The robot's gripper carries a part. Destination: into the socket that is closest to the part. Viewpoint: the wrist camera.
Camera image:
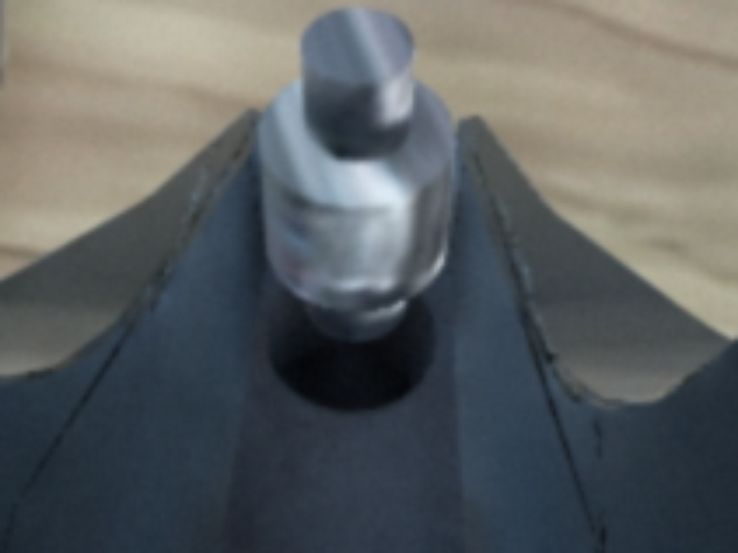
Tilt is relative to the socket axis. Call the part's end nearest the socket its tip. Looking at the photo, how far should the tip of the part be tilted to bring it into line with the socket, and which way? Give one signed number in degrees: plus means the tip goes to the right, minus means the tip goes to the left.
-4°

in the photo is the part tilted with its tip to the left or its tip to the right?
right

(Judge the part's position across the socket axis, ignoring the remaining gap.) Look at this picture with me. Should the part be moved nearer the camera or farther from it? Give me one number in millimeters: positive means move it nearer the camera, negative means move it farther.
-4.8 mm

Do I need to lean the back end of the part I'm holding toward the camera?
Yes.

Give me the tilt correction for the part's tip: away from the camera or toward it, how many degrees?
Away from the camera, 2°

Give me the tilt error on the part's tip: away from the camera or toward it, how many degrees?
Toward the camera, 2°
